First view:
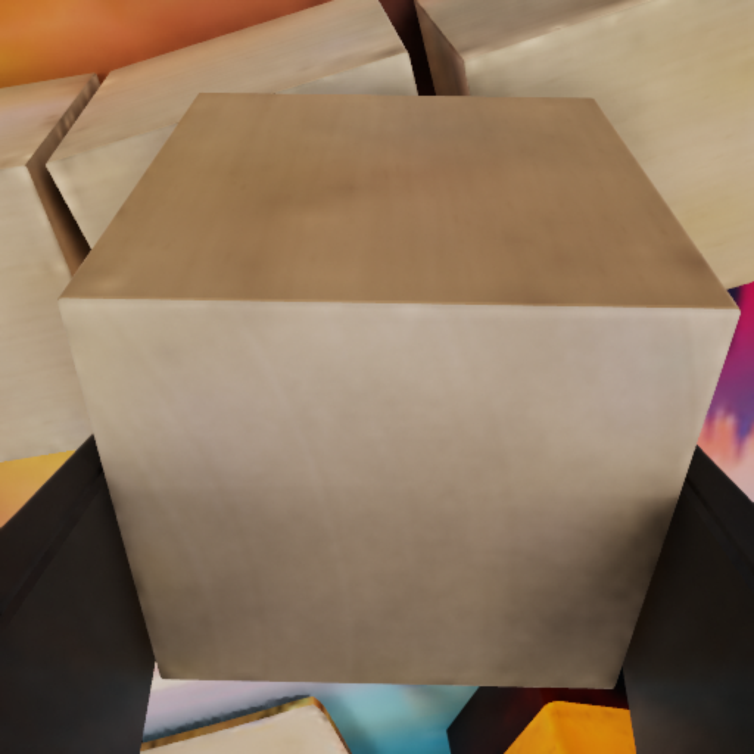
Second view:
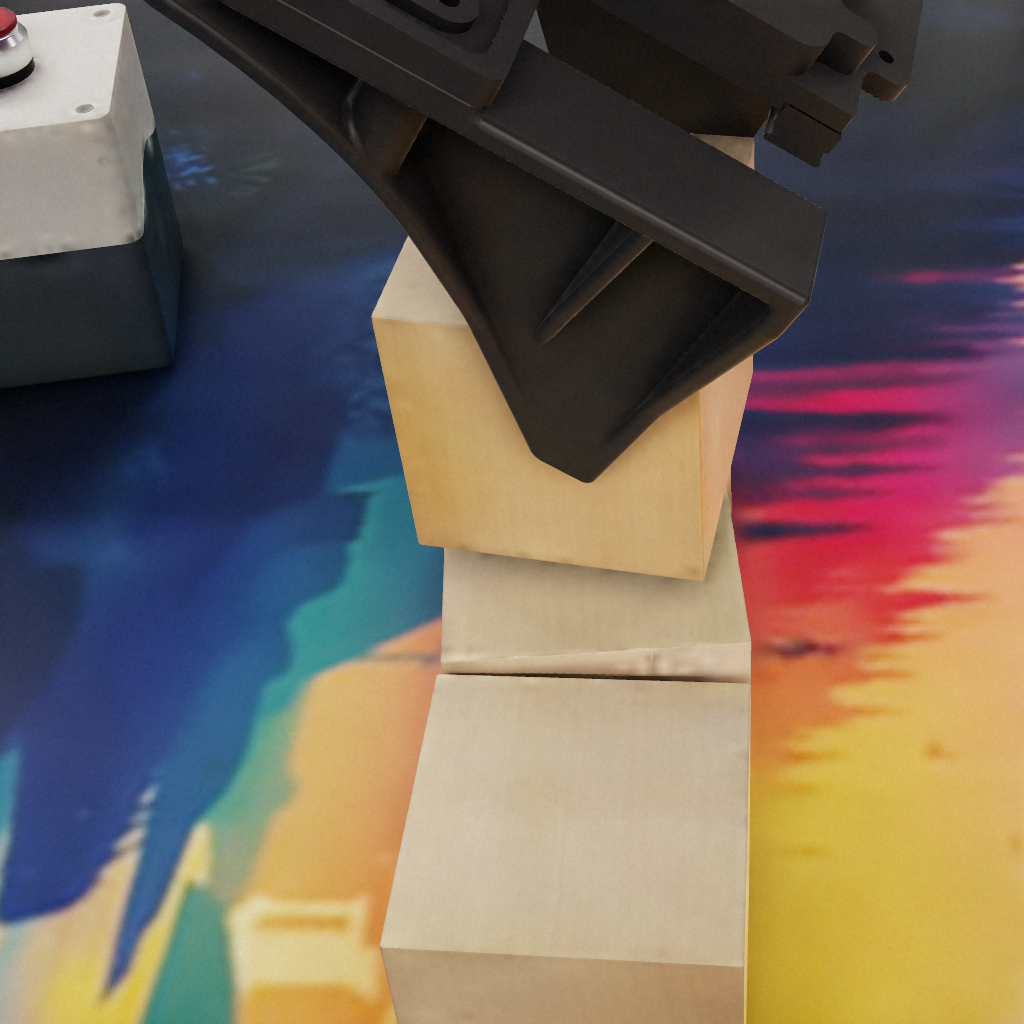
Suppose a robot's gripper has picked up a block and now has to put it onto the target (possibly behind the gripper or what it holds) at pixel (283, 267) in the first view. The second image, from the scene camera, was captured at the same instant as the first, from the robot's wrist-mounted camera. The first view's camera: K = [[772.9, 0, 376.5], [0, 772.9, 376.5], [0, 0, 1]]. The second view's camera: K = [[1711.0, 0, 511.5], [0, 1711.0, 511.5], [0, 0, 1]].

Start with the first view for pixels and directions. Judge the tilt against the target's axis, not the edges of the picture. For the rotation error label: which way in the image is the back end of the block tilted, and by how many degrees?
Left, 6.8°

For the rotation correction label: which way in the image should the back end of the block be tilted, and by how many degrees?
Right, 6.8°

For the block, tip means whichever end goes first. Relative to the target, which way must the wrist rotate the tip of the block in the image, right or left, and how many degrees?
Left, 6.8 degrees

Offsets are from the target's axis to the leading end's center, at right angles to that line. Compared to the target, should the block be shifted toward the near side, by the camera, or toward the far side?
Toward the far side, 2 mm.

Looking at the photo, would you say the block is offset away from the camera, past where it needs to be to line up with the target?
No

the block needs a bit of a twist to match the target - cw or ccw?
ccw

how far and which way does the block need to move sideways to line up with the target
19 mm left
